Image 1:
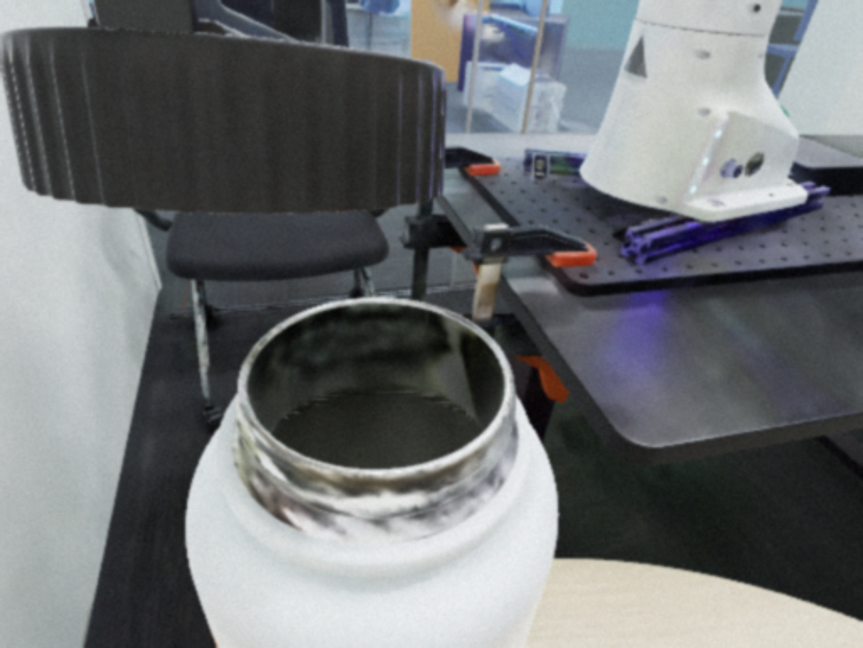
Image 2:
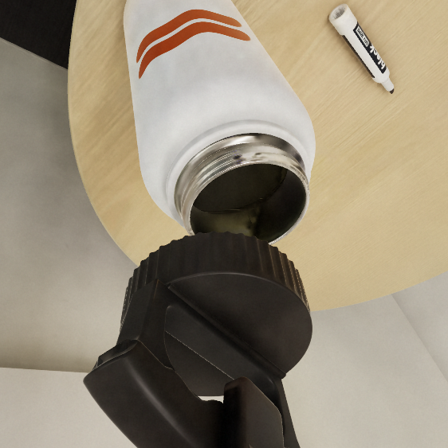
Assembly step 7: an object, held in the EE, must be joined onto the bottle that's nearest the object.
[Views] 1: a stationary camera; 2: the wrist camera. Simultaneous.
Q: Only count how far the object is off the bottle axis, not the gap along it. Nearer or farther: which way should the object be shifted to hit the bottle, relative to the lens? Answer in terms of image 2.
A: Nearer

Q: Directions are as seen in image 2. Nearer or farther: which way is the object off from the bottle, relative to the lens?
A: Farther

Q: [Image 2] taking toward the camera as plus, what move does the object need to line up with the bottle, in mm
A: +4 mm

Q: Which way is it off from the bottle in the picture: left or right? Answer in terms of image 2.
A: Left

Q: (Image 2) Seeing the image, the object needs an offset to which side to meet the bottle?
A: The right

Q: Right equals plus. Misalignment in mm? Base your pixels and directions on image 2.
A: -24 mm

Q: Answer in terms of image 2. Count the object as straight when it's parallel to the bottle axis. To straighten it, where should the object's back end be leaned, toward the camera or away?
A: It should be leaned away from the camera.

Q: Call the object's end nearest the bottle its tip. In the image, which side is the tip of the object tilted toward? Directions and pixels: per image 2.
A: Right

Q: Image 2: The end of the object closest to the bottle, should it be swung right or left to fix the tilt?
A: It should be swung left.
